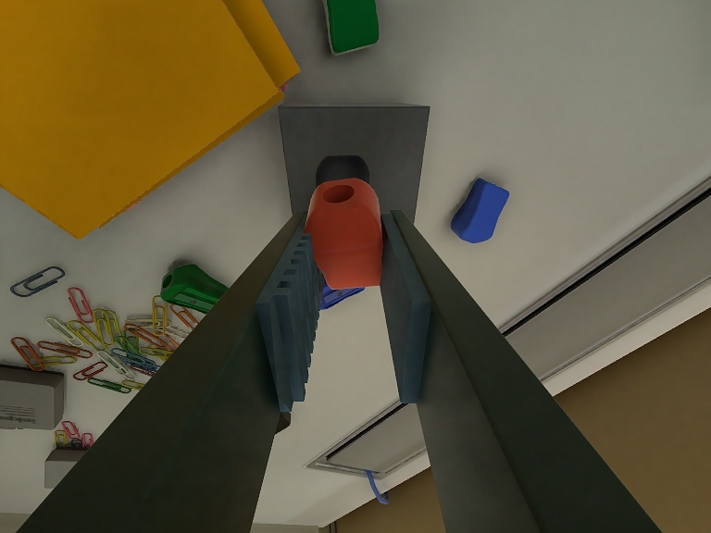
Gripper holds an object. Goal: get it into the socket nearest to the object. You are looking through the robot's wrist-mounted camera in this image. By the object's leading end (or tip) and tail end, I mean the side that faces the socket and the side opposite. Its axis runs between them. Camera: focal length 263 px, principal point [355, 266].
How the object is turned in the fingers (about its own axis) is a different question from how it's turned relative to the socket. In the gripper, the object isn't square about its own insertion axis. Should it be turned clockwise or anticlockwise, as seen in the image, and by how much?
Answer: clockwise, 7.9°
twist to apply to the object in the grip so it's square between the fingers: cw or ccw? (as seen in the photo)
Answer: cw
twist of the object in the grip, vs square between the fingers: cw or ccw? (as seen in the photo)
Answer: ccw
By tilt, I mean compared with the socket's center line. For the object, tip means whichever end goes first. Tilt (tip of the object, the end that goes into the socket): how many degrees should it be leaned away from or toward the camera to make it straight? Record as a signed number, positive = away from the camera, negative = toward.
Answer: 10.9°
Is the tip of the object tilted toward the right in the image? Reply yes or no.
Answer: yes
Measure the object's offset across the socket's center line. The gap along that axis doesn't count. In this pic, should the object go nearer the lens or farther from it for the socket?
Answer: Farther
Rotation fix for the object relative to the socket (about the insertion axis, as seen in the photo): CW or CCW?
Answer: CW
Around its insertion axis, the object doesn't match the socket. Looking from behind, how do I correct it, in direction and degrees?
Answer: Clockwise by 9.8°
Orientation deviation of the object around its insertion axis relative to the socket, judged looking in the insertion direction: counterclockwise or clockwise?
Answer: counterclockwise
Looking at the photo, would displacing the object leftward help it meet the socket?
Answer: No
